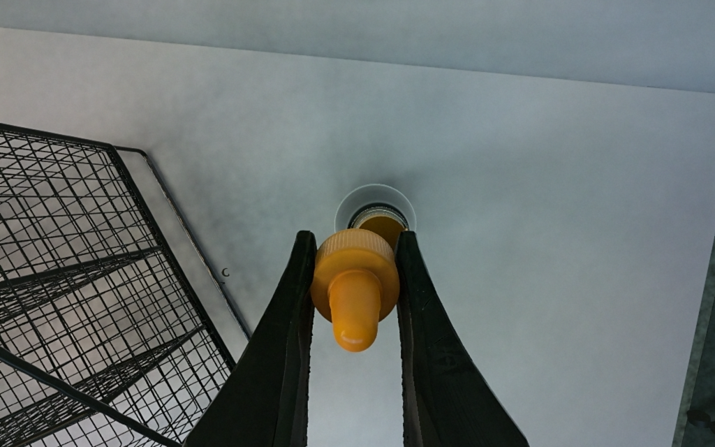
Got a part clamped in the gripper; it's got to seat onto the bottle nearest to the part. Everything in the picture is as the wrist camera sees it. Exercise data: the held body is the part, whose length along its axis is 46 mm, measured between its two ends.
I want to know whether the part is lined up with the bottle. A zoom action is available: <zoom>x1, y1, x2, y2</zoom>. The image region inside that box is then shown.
<zoom>270, 180, 450, 360</zoom>
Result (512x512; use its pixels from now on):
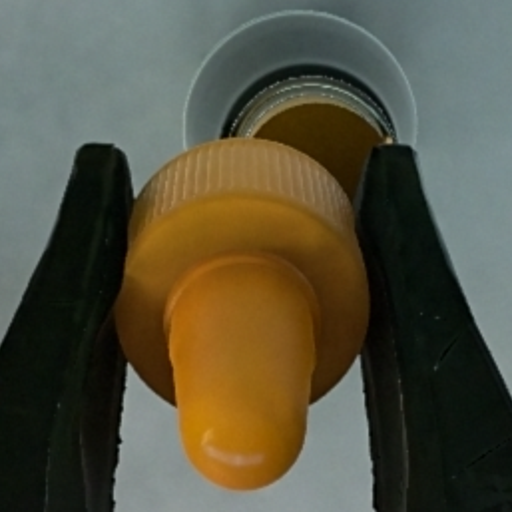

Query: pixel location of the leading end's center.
(241, 248)

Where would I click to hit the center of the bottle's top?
(316, 179)

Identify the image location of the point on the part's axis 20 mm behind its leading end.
(243, 319)

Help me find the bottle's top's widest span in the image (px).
155

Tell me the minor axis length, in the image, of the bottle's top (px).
150

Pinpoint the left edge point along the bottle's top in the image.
(238, 179)

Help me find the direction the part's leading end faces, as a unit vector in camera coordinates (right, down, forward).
[-0.02, -0.28, 0.96]

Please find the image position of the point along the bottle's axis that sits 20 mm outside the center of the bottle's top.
(324, 203)

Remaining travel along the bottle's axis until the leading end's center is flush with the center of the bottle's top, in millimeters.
Hard to tell from nearly end-on: about 15 to 32 mm. A side view would help.

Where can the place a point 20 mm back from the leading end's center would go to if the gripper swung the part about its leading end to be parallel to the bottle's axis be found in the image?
(238, 291)

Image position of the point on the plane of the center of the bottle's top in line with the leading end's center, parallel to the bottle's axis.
(245, 205)

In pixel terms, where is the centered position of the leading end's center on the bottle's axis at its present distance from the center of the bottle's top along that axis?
(328, 216)

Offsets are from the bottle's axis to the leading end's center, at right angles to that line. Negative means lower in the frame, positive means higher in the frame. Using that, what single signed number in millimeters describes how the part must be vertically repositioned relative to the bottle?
+4 mm

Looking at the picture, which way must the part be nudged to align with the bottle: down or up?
Up

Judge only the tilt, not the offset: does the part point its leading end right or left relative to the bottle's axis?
Left

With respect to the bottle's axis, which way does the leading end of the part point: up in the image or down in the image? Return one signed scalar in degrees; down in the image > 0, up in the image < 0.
-9.9

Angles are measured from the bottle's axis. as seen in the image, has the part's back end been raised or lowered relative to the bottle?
it's been lowered.
